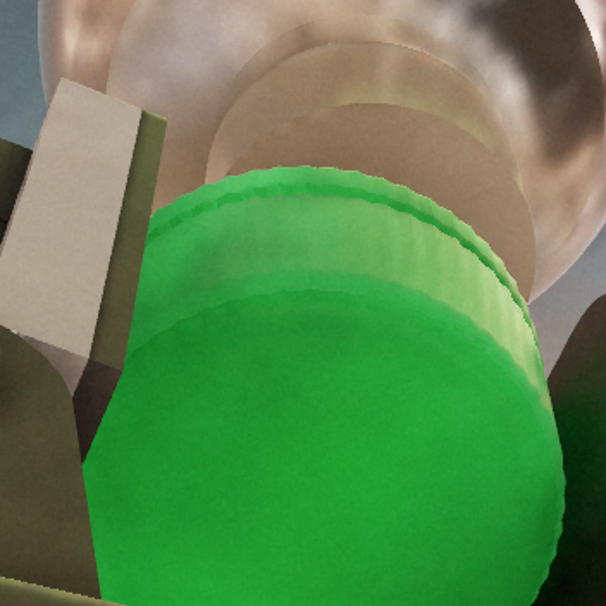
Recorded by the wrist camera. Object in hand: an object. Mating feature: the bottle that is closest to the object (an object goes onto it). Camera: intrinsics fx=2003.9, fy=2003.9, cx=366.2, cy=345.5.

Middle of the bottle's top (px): [367, 263]
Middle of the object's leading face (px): [303, 383]
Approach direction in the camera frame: [-0.03, -0.44, 0.90]
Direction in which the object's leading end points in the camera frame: [-0.05, -0.43, 0.90]
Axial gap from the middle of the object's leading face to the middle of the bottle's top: 23.5 mm
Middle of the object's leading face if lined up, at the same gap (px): [380, 409]
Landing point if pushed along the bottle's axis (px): [301, 240]
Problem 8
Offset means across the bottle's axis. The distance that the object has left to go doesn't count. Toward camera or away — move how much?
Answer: 2.1 mm away from the camera.
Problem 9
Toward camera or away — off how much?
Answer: 2.1 mm toward the camera.
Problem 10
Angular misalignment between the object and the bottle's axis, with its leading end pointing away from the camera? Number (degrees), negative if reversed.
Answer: 0.7
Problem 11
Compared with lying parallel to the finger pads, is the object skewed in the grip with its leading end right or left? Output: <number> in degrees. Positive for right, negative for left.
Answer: -0.1
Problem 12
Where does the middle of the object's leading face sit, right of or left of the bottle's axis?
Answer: Left
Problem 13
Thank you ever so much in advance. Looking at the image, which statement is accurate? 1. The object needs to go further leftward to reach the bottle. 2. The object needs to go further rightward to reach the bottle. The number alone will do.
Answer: 2
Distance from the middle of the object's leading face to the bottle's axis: 5.3 mm
